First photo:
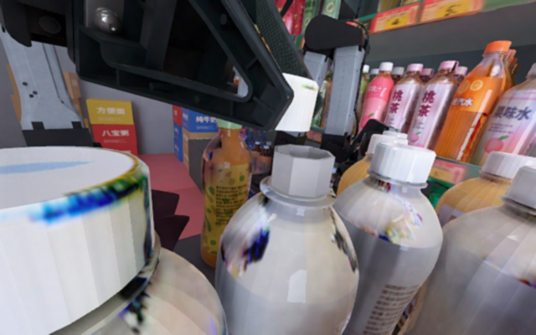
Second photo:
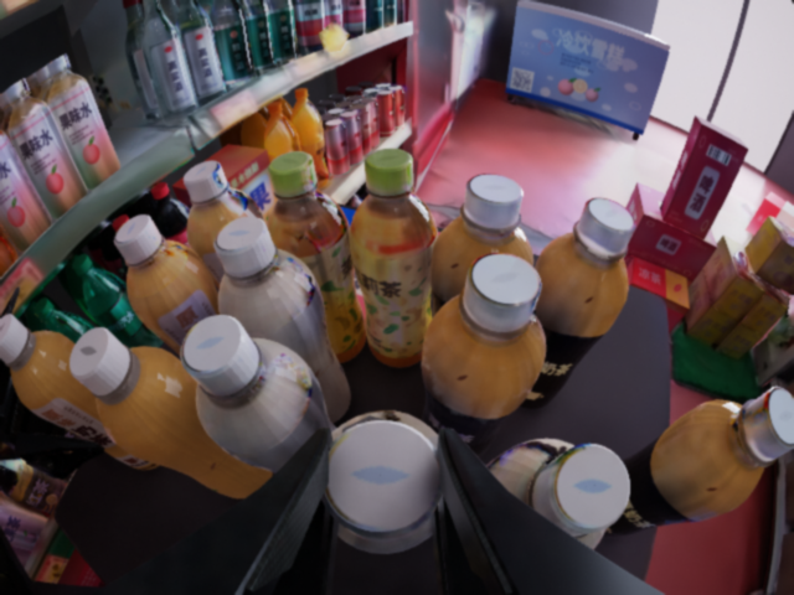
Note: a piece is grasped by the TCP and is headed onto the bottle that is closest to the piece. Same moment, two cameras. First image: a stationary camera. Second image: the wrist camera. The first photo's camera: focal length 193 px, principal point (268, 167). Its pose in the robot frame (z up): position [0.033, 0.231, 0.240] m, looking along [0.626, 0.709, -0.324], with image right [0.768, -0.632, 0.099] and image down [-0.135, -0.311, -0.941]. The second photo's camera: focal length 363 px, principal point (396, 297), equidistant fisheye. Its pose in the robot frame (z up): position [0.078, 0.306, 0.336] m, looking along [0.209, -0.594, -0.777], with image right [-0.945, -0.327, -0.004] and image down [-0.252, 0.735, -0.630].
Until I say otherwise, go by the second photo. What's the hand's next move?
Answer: Tilt the piece's upper end 3° toward the bottom of the picture, pivoting on its lower end. Move the piece 3.8 mm to the left and 13.9 mm toward the top of the picture. Then push it straight on.
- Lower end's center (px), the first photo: (272, 125)
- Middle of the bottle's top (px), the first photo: (303, 151)
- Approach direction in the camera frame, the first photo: [-0.10, 0.94, 0.32]
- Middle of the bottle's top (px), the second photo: (373, 452)
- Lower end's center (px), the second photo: (384, 490)
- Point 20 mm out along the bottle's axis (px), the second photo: (369, 433)
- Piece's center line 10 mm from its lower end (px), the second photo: (382, 482)
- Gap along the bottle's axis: 8.8 mm
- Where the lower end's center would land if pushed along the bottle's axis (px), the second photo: (385, 494)
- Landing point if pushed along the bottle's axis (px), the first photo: (269, 145)

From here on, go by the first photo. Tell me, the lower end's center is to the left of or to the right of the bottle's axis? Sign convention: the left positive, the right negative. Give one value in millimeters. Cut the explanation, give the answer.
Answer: +14.2

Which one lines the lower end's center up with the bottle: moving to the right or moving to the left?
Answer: Right
